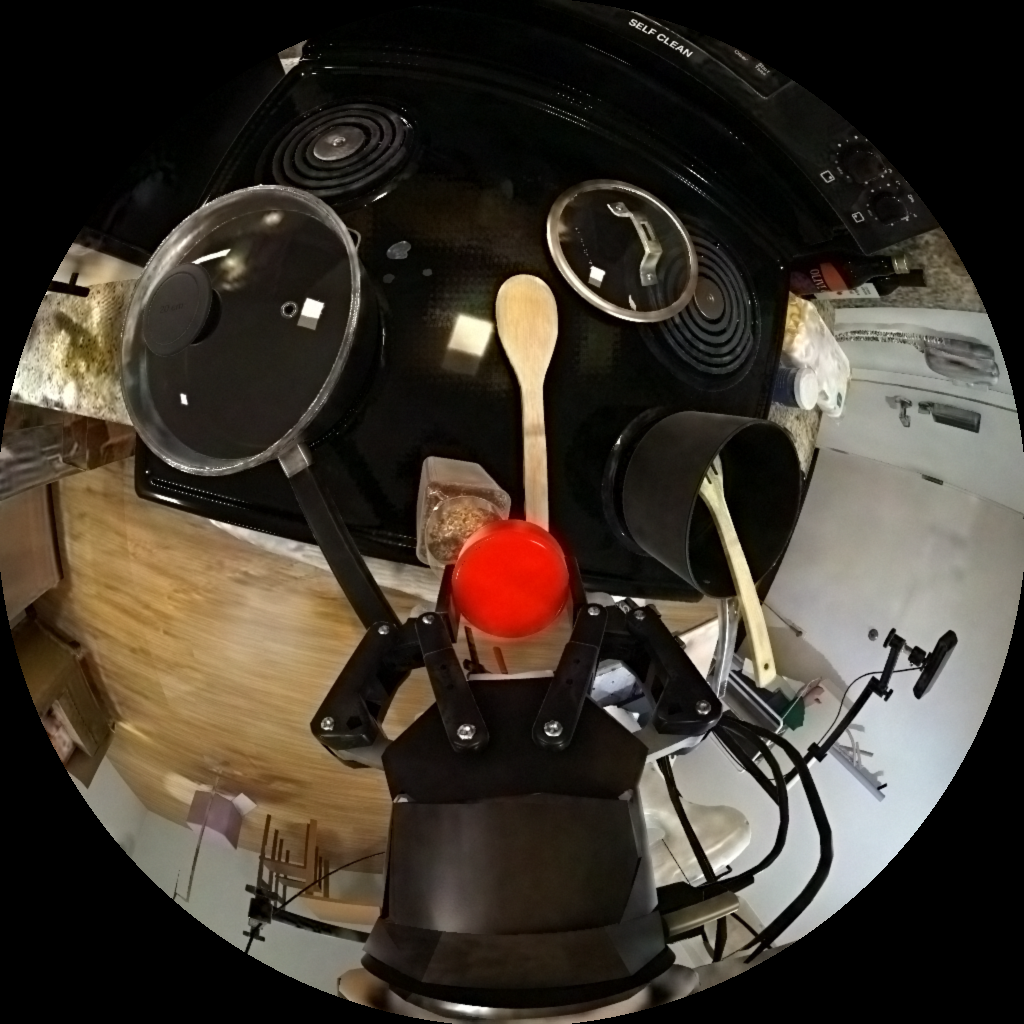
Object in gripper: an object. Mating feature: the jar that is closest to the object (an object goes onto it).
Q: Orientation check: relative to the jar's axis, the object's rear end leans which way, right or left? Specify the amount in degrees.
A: 13° left

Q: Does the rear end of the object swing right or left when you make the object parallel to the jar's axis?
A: right

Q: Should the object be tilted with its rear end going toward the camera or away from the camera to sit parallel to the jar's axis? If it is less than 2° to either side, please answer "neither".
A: away

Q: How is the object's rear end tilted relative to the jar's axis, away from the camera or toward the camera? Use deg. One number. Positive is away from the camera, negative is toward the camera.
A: -10

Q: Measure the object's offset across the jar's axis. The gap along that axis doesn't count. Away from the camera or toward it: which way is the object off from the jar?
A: away
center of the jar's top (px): (470, 549)
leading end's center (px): (511, 572)
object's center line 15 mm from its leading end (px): (510, 583)
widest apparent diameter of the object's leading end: 109 px
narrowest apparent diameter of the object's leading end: 99 px
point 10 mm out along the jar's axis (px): (473, 557)
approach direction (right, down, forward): [-0.24, -0.30, 0.92]
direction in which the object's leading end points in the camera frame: [0.03, -0.22, 0.97]
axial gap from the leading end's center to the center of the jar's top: 25.2 mm
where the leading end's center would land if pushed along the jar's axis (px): (501, 552)
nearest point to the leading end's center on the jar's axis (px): (477, 569)
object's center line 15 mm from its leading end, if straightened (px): (519, 585)
